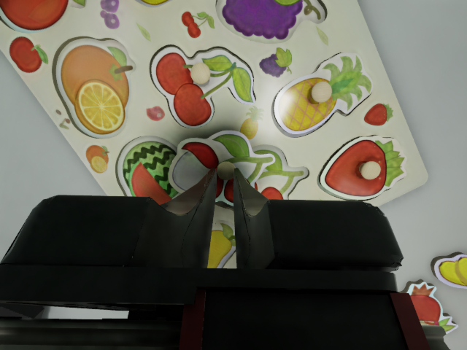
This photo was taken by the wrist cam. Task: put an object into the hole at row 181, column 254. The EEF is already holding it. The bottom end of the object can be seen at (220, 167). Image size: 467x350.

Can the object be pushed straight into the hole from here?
No. Move the object 25.5 mm right and 11.5 mm down in the image. Then slide it straight in.
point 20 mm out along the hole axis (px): (257, 188)
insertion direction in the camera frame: [0.02, -0.22, 0.98]
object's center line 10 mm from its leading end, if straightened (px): (219, 170)
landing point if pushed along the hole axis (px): (221, 166)
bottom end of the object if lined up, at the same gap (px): (255, 182)
